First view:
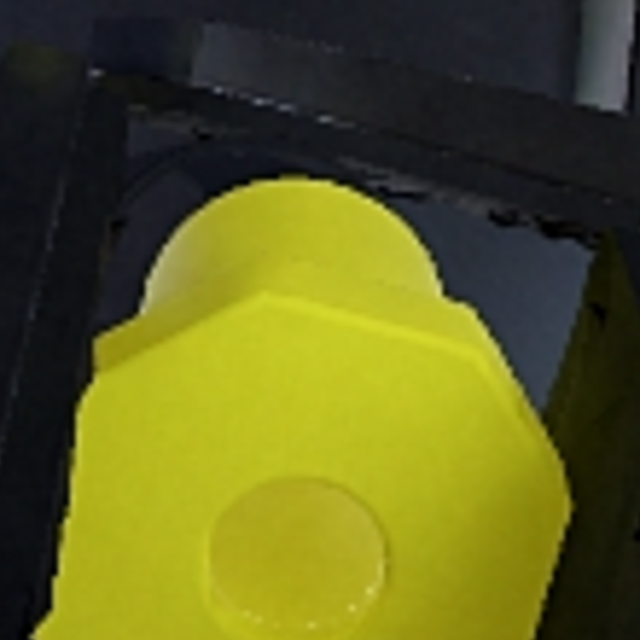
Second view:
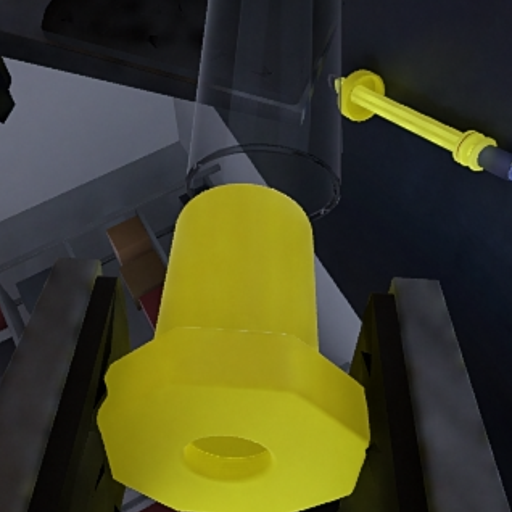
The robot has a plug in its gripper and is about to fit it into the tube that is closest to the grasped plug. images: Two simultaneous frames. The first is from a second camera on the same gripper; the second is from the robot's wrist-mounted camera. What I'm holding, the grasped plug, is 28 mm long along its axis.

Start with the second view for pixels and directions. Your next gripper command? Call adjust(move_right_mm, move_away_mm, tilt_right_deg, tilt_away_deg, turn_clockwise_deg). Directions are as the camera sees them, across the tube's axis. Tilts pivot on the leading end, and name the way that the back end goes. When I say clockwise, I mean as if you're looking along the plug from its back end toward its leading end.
adjust(1.9, 0.1, 0, 19, 0)
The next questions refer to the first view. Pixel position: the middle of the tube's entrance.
x=249, y=304
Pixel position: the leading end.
x=293, y=320
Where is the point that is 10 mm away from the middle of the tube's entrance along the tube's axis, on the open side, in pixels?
x=267, y=312
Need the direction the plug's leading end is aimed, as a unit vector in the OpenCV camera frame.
[-0.02, -0.20, 0.98]
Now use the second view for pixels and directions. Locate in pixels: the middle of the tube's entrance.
x=262, y=193
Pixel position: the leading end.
x=243, y=234
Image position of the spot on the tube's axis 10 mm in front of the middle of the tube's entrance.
x=257, y=268
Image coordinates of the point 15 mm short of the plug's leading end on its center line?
x=236, y=336
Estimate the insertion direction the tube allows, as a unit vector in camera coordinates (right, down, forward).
[0.09, -0.90, 0.43]
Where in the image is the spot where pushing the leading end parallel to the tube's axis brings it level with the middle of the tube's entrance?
x=246, y=191
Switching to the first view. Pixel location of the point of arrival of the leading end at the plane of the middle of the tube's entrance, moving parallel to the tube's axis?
x=282, y=314
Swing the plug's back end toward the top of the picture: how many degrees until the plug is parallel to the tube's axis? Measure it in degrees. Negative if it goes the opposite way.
19
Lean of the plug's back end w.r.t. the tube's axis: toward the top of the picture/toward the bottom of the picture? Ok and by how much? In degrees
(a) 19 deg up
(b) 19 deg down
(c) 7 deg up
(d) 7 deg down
b
